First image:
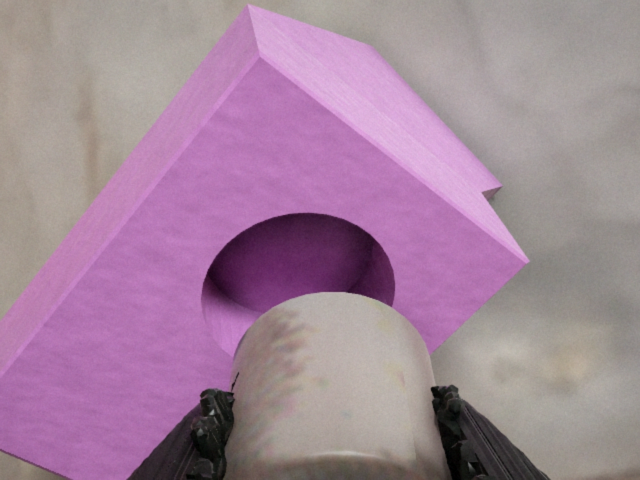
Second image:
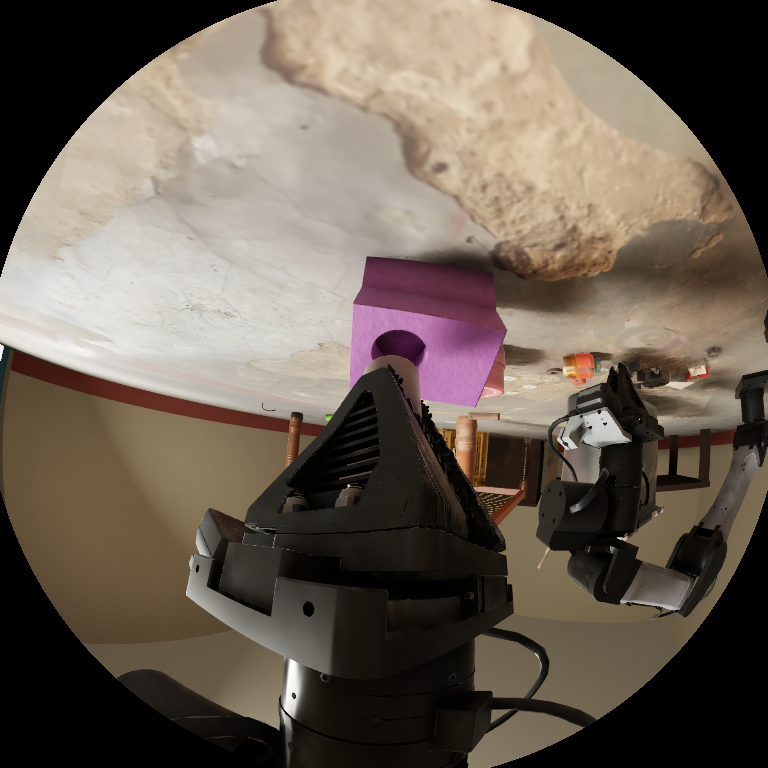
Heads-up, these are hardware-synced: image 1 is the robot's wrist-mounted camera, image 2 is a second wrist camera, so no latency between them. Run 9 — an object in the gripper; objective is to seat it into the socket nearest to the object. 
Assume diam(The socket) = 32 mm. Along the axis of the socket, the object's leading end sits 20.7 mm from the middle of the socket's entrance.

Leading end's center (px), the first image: (331, 370)
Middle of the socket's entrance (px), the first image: (299, 298)
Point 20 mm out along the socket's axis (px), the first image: (316, 378)
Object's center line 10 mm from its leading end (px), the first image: (332, 421)
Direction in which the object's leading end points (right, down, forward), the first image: [-0.01, -0.50, 0.87]
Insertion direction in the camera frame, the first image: [-0.14, -0.51, 0.85]
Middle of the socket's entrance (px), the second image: (399, 354)
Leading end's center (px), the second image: (391, 375)
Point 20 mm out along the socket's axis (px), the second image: (396, 376)
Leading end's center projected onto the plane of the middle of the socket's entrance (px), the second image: (394, 353)
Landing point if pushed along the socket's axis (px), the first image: (311, 288)
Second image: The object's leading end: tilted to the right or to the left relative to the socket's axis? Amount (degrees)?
4° left
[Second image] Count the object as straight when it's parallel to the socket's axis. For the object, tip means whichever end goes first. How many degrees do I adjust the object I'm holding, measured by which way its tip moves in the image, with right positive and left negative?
4°
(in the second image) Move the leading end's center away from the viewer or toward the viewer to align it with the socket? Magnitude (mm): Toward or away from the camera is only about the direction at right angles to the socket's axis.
0 mm
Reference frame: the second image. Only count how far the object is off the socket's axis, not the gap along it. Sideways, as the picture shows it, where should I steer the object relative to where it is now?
Further right
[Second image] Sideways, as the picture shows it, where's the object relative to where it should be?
Too far left
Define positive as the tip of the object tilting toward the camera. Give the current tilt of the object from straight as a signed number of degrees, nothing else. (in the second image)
6
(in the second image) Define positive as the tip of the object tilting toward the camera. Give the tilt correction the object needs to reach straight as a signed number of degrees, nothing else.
-6
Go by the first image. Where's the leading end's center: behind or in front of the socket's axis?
In front
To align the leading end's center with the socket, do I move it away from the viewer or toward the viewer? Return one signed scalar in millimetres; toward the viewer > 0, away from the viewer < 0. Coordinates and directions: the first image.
-1
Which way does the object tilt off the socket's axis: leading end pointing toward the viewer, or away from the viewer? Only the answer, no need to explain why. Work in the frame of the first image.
Away
